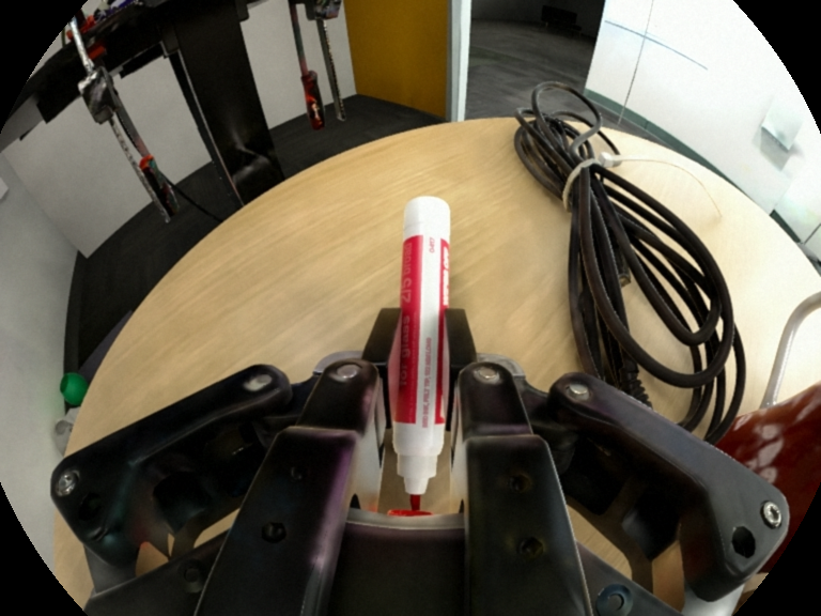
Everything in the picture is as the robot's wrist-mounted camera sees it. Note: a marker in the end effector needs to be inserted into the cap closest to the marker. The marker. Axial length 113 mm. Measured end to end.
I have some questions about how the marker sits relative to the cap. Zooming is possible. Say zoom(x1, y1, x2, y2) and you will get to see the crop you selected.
zoom(370, 430, 480, 540)
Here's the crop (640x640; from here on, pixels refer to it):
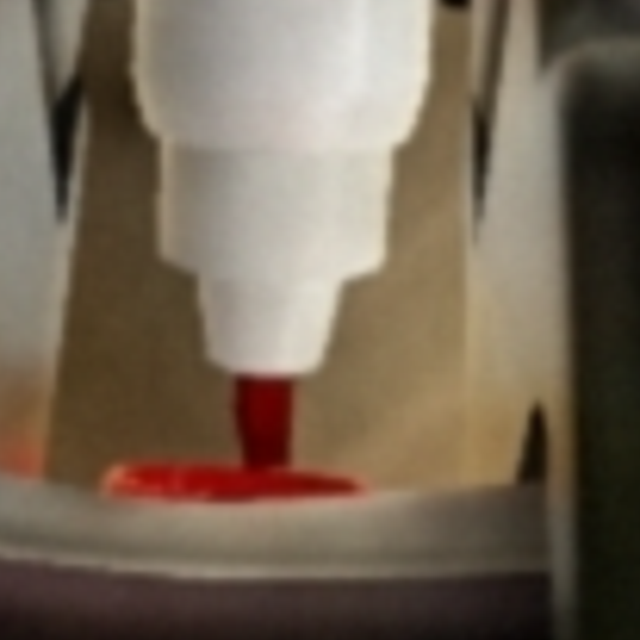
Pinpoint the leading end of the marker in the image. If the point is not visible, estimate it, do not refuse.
(262, 462)
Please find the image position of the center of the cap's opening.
(239, 484)
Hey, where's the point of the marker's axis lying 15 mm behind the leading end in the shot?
(275, 226)
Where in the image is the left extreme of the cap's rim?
(118, 477)
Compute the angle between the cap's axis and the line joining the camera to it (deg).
83
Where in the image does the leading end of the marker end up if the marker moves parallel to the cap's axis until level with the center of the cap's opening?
(261, 484)
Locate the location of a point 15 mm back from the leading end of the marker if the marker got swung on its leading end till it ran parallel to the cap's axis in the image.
(272, 219)
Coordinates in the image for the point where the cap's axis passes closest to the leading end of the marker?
(240, 462)
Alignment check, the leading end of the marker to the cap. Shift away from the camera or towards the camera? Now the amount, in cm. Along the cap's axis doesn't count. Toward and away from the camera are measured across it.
Hard to tell from this view: probably between 1.0 cm towards and 0.4 cm away. I'd look again from closer, or from another side.
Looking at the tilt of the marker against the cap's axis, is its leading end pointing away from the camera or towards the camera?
away
